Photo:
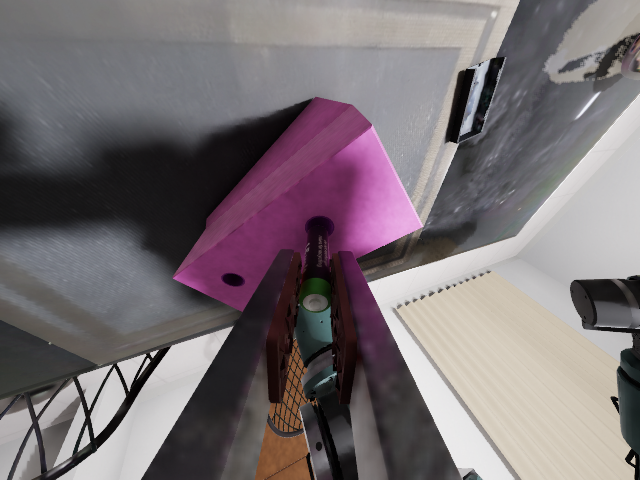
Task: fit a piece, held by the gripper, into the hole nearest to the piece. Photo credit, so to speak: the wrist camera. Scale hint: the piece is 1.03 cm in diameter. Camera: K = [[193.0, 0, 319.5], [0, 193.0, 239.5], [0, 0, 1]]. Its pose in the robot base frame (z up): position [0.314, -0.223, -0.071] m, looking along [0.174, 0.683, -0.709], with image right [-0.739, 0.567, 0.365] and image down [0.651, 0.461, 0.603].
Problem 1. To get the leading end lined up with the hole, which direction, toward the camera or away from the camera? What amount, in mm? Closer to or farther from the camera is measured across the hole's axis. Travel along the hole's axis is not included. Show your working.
Leading end at (317, 234), hole at (319, 227)
Gap along the axis ≈ 2.9 mm
Pushed straight in, it lands at (317, 230)
Its miss has a component of 2.5 px away from the camera
Scale that way ≈ 1.55 px/mm
Offset = 2.5 / 1.55 = 1.6 mm
So: Toward, 1.6 mm
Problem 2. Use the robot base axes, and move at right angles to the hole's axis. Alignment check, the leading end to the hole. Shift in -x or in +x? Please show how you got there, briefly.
Move right ≈ 1.0 mm, along [-0.75, 0.56, 0.35]
Move away from the camera ≈ -1.6 mm, along [0.60, 0.80, -0.02]
x: 1.0 × -0.75 + -1.6 × 0.6 = -1.7 mm
So: -x
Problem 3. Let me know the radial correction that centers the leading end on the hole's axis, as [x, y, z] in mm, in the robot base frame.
[-1.7, -0.7, 0.4]
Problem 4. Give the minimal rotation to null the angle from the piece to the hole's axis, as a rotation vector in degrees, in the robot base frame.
[-9, 5, 4]
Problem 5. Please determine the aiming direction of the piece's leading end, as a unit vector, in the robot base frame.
[-0.19, 0.35, -0.92]
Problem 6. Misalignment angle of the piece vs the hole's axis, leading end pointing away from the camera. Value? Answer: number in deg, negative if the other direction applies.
+11
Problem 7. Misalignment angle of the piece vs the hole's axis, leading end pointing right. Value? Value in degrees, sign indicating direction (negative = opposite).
+1
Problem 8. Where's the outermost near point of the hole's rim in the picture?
(319, 217)
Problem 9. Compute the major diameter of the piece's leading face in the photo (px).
21 px
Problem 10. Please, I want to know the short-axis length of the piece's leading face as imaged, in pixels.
18 px
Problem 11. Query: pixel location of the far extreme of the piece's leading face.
(317, 242)
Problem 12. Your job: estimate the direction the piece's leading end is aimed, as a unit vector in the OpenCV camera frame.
[0.01, -0.51, 0.86]
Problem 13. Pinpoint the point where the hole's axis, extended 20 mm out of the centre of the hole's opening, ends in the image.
(320, 256)
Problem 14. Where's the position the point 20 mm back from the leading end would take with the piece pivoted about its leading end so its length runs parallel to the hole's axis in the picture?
(317, 264)
